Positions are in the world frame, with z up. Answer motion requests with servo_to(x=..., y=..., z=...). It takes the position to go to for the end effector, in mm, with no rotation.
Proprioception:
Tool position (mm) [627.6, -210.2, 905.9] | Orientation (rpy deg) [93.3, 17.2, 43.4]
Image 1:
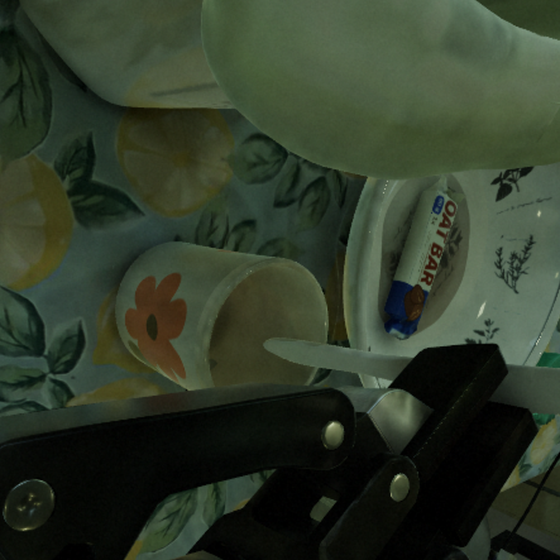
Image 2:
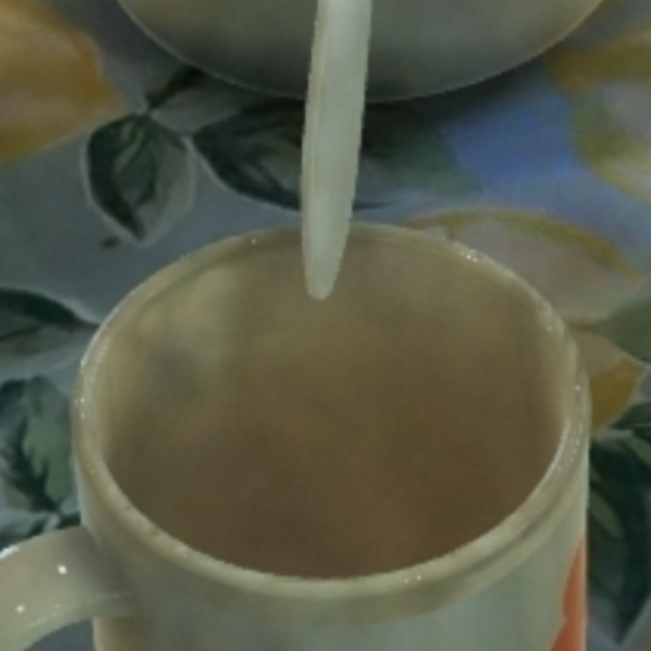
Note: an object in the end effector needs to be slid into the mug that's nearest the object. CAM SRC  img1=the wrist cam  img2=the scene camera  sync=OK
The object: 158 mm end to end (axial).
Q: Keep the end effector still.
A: servo_to(x=627.6, y=-210.2, z=905.9)
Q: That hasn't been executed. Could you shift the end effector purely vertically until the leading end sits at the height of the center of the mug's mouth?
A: servo_to(x=627.6, y=-210.2, z=896.2)
